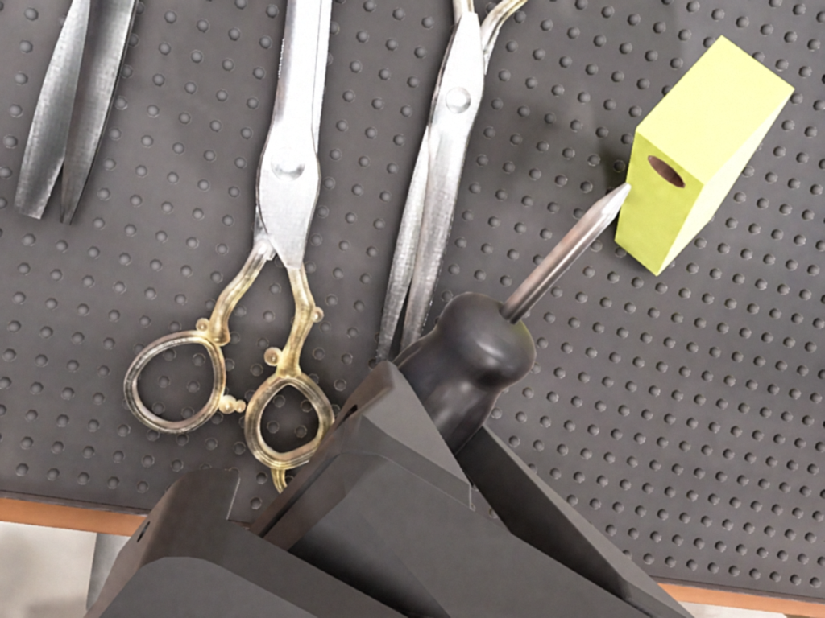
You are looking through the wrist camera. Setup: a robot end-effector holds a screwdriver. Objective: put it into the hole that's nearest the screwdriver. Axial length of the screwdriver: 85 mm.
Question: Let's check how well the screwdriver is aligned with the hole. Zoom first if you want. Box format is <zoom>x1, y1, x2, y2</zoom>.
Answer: <zoom>510, 100, 740, 330</zoom>
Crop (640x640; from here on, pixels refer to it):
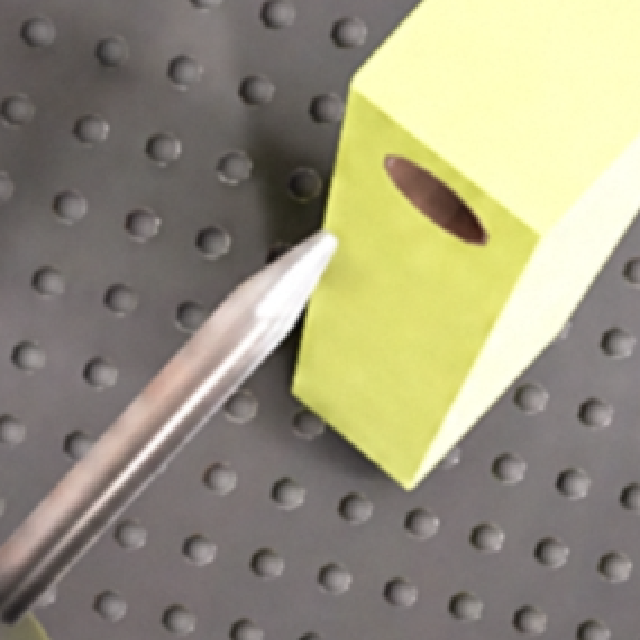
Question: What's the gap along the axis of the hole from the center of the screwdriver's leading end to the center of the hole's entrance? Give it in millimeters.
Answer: 5 mm
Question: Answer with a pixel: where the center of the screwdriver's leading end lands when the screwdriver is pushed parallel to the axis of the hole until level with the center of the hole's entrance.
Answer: (384, 177)
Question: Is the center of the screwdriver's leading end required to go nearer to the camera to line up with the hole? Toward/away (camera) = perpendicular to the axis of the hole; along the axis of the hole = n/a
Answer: Yes
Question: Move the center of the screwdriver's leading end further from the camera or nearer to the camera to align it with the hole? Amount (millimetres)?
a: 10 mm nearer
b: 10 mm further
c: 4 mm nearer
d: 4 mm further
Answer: c
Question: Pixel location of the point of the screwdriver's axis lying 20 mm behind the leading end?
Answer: (142, 440)
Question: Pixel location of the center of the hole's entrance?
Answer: (435, 200)
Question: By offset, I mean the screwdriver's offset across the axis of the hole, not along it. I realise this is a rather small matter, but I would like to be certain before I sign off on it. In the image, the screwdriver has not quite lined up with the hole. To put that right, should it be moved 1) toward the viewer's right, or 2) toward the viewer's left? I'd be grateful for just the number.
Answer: 1
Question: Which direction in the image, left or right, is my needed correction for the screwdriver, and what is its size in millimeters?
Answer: Right, 4 mm
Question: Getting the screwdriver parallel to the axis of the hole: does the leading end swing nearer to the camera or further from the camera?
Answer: Further
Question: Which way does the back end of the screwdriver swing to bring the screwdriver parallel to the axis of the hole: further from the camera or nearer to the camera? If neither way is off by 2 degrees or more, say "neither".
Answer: Nearer
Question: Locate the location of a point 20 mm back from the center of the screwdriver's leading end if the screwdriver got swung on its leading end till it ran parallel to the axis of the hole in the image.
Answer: (138, 443)
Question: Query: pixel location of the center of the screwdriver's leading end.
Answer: (331, 234)
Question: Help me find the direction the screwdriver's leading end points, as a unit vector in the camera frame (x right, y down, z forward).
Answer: [0.60, -0.70, -0.38]
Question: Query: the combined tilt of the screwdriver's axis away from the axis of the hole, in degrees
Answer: 20
